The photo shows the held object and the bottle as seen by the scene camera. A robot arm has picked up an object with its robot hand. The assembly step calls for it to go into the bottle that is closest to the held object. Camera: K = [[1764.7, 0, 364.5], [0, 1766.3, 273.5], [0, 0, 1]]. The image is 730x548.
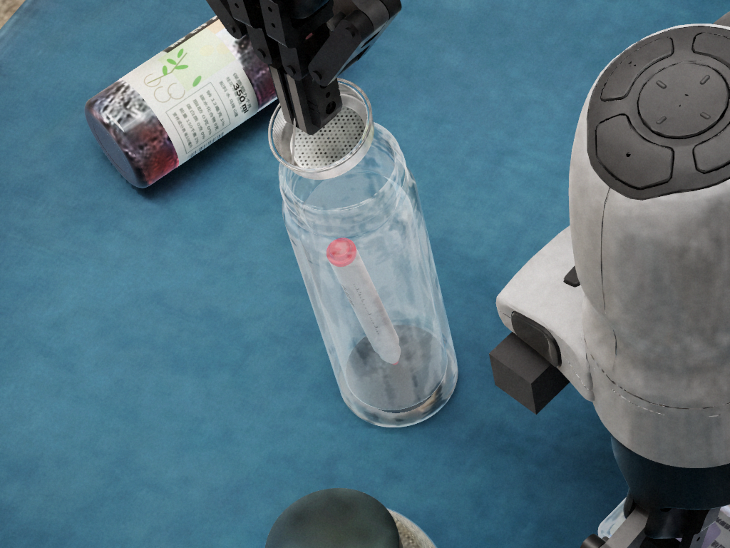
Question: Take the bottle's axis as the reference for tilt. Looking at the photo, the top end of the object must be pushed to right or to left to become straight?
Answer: right
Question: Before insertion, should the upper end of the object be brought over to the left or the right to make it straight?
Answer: right
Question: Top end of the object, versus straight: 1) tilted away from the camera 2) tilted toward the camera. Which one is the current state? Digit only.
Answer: 2
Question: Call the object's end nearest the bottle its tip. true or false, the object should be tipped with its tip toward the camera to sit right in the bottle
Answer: true
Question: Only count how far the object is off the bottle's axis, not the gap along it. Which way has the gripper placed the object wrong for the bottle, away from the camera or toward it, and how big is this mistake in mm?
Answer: Away from the camera, 4.6 mm.
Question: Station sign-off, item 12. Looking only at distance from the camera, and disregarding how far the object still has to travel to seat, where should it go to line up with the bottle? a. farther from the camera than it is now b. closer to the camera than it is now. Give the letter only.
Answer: b
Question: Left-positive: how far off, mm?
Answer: 1.7 mm
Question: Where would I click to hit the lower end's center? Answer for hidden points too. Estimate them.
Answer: (328, 138)
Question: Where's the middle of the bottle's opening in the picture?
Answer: (339, 163)
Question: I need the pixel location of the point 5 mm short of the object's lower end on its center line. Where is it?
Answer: (325, 133)
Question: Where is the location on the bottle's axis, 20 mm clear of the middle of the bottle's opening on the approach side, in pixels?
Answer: (331, 135)
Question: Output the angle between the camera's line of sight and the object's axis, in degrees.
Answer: 36
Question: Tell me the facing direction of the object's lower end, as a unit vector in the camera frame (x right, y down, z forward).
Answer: [0.30, 0.43, 0.85]
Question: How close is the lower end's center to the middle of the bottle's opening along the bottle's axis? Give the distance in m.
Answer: 0.0137 m
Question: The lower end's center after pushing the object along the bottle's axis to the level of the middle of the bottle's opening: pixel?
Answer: (334, 157)
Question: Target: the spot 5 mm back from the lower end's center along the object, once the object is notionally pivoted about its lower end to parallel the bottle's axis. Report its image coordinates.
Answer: (326, 131)
